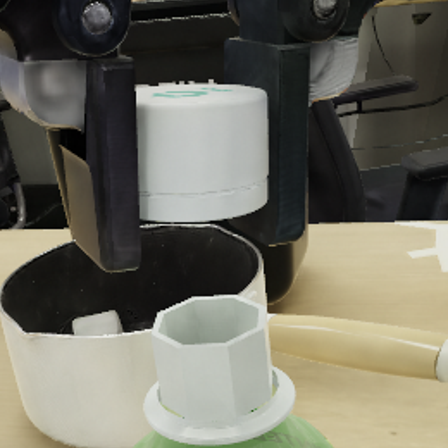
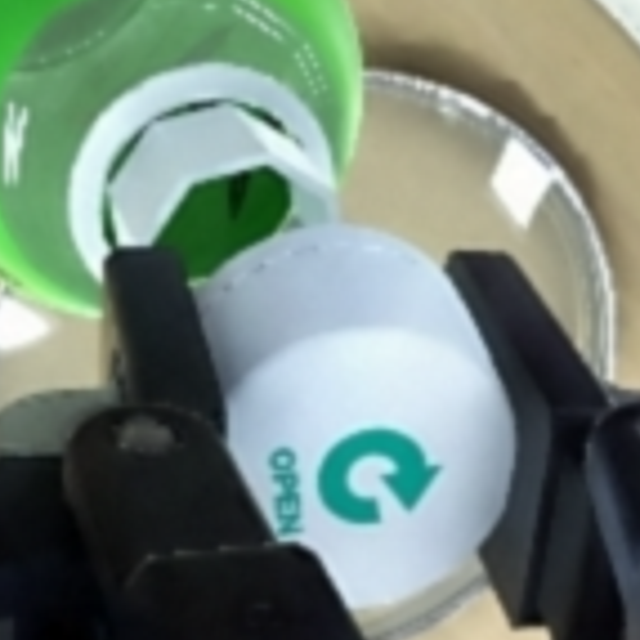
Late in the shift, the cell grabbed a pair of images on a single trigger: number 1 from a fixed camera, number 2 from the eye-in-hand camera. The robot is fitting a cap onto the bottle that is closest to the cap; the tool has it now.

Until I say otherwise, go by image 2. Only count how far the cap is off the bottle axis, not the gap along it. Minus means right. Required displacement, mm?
0.9 mm

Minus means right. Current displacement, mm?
-0.9 mm

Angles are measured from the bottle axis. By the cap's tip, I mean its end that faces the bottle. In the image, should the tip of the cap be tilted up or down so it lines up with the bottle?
down

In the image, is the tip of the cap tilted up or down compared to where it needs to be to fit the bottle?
up

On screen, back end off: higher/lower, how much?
Lower, 3°

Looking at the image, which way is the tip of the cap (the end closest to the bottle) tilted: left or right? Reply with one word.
right

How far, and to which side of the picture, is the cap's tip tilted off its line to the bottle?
7° to the right

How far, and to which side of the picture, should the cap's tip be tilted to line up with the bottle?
7° to the left
